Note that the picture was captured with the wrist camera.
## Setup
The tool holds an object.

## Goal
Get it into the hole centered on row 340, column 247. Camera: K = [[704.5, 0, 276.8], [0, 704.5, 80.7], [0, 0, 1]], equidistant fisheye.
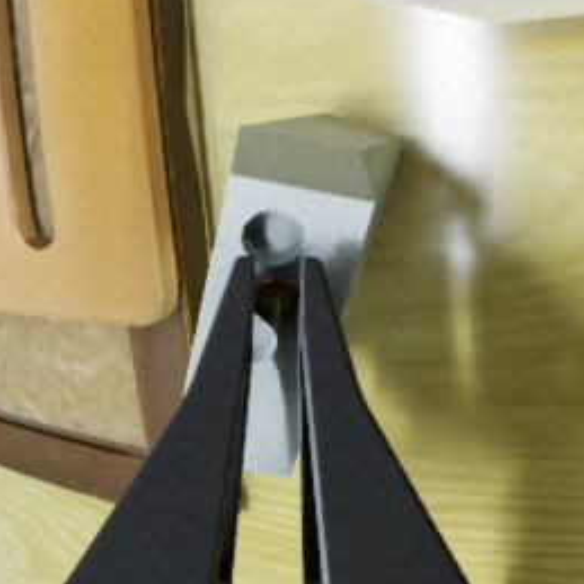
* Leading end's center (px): x=277, y=294
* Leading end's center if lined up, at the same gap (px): x=247, y=348
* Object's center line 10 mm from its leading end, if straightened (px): x=276, y=320
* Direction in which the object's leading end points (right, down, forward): [0.01, -0.38, 0.92]
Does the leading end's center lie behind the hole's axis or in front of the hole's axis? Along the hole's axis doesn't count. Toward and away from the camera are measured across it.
In front
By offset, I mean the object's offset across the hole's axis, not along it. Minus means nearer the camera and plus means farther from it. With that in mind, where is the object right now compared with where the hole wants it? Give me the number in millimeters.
-14.0 mm
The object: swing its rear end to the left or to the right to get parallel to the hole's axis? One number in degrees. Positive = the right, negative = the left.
0
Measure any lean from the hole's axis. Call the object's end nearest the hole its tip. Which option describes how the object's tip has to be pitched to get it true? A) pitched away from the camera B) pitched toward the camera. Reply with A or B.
A
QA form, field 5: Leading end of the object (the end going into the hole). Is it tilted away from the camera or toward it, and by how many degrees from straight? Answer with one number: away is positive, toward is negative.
-9°
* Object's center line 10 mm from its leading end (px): x=276, y=327
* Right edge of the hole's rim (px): x=277, y=342
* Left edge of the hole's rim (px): x=218, y=339
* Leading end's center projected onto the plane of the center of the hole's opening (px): x=277, y=286
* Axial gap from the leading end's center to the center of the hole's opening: 3.1 mm
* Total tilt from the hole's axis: 9°
